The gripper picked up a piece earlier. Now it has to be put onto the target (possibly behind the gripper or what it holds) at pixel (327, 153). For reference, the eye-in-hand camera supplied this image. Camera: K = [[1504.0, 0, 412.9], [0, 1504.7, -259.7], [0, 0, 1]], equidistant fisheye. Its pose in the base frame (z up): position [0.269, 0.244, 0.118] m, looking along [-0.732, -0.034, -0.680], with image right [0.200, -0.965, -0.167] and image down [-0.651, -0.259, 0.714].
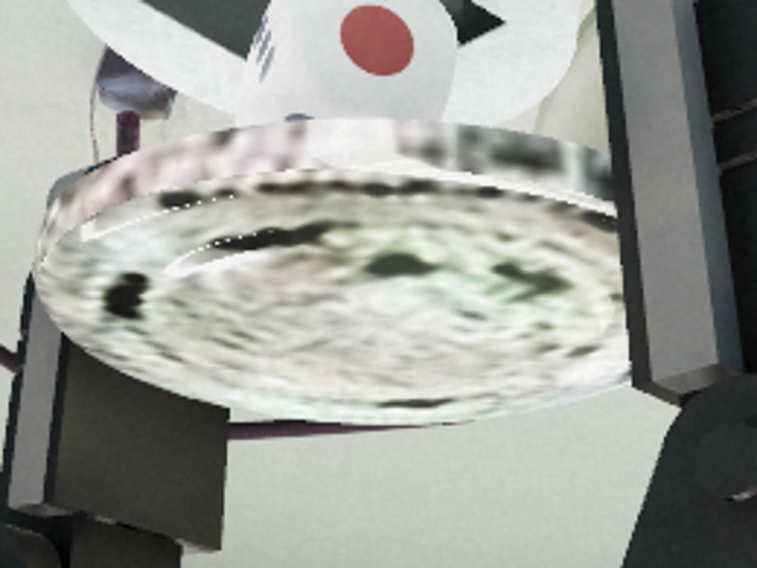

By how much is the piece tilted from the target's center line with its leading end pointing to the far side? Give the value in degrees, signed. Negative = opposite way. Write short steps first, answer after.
If it were straight, the piece would be seen about 68° from end-on
It's seen about 67° from end-on
Its tail end leans 68 - 67 = 1° to the near side, so its leading end points to the far side
Final answer: +1
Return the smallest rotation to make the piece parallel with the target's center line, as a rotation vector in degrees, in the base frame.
[-9, -2, 0]
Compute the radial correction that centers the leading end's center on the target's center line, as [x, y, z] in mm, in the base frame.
[-7.2, 6.6, 0.0]
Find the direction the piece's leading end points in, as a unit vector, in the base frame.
[-0.04, 0.16, -0.99]
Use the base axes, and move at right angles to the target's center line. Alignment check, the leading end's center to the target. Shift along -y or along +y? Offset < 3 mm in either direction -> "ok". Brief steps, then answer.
Move right ≈ -7.2 mm, along [0.08, -1.00, 0.00]
Move to the far side ≈ 6.7 mm, along [-1.00, -0.08, 0.00]
y: -7.2 × -1.0 + 6.7 × -0.08 = 6.7 mm
Final answer: +y
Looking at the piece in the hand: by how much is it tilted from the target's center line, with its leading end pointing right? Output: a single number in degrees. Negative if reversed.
-9
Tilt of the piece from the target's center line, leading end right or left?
Left
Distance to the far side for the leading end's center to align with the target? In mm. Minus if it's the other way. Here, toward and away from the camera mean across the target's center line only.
+6.7
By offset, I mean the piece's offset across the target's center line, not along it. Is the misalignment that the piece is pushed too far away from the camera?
No
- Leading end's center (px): (379, 283)
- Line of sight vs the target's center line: 63°
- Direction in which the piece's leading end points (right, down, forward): [0.00, -0.72, 0.69]
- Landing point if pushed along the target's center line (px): (408, 137)
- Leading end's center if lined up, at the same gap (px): (295, 293)
